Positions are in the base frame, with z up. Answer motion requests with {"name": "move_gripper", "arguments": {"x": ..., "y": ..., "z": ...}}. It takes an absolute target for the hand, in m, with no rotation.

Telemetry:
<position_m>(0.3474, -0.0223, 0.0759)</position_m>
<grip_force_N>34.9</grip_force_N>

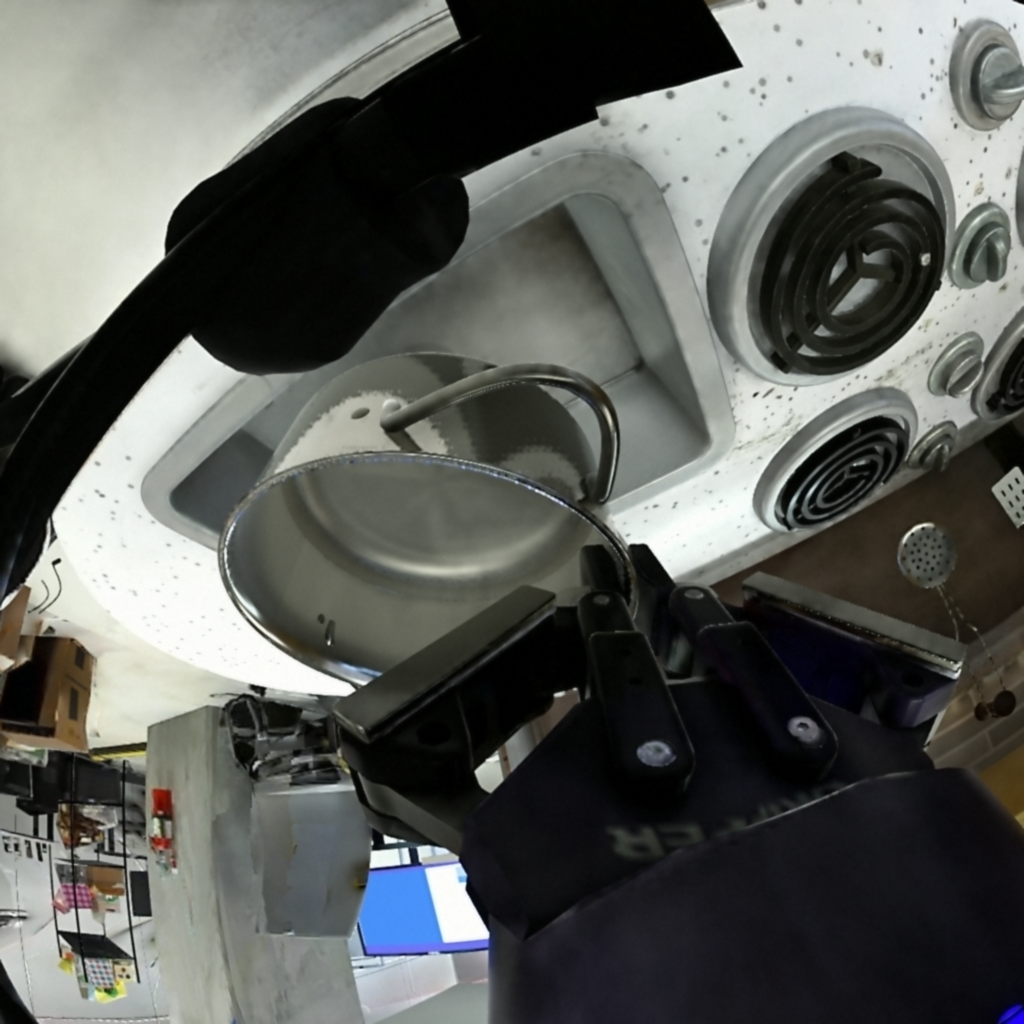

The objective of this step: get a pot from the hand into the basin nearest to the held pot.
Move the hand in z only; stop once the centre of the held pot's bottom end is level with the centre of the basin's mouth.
{"name": "move_gripper", "arguments": {"x": 0.3474, "y": -0.0223, "z": 0.0542}}
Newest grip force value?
34.9 N
